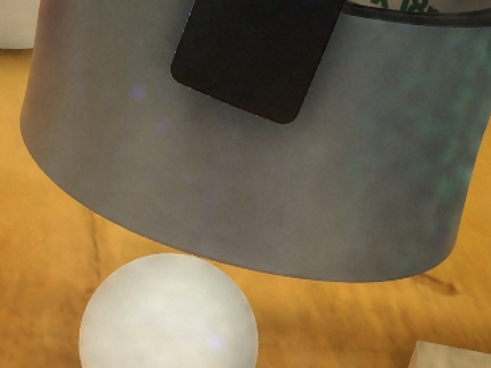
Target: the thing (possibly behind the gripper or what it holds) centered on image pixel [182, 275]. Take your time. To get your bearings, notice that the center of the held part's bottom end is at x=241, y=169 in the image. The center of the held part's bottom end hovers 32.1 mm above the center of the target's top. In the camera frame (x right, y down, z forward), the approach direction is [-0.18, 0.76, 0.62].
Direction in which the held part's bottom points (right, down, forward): [-0.25, 0.86, 0.44]
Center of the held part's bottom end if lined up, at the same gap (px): x=207, y=150
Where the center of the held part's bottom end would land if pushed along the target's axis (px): x=214, y=294
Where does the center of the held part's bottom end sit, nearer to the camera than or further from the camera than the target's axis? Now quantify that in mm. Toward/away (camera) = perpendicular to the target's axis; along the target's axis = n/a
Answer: Nearer, 4 mm
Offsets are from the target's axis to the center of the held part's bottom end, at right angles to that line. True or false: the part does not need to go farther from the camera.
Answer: False
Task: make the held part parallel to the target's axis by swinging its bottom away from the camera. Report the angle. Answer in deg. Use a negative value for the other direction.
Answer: 12
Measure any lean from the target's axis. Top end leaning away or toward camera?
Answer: away
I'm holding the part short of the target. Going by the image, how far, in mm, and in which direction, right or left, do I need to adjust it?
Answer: 7 mm, left
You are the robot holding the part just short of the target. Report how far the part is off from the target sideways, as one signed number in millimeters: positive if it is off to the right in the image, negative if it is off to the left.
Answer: +7 mm
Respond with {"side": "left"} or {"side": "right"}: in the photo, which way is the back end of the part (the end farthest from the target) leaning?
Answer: {"side": "right"}
